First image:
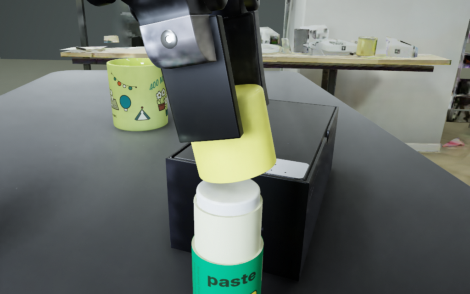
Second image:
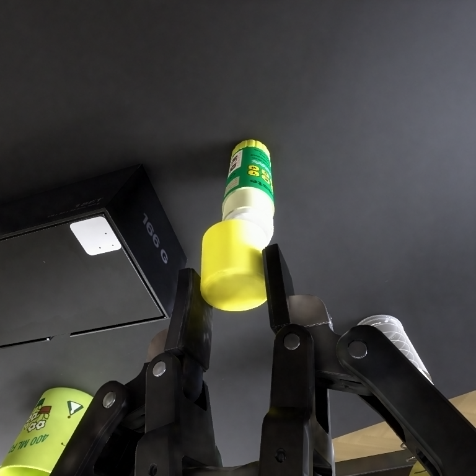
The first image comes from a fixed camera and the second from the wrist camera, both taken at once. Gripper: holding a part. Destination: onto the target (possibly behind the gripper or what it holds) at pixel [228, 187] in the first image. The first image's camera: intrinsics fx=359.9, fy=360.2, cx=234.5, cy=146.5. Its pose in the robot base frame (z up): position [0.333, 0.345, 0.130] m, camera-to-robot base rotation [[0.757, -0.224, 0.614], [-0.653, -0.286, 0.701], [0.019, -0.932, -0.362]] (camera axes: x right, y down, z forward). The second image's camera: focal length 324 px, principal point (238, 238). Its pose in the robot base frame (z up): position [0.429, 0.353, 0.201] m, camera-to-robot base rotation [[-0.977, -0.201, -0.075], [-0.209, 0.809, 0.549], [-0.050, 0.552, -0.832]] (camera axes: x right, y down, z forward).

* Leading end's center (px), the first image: (237, 166)
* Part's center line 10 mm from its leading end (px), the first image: (232, 142)
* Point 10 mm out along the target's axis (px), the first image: (228, 163)
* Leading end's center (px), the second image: (234, 242)
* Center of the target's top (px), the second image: (246, 235)
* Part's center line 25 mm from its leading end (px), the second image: (236, 285)
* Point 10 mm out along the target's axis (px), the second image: (246, 246)
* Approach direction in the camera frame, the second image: [0.05, -0.55, 0.83]
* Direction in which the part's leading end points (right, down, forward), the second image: [-0.04, -0.71, 0.70]
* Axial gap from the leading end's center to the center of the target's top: 7.0 mm
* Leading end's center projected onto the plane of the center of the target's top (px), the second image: (235, 234)
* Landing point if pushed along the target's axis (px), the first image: (237, 182)

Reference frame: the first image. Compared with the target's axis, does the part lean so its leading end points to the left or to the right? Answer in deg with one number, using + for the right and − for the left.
+13

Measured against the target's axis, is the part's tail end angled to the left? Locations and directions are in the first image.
Yes

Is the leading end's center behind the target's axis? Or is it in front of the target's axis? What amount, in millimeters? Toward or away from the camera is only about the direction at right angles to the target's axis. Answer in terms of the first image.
Behind, 4.6 mm

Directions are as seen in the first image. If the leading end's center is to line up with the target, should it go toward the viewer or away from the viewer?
Toward

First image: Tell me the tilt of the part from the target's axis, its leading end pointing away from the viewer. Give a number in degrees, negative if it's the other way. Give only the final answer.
-3

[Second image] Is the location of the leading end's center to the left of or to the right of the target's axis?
Left

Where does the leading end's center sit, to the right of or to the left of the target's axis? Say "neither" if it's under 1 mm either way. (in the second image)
Left
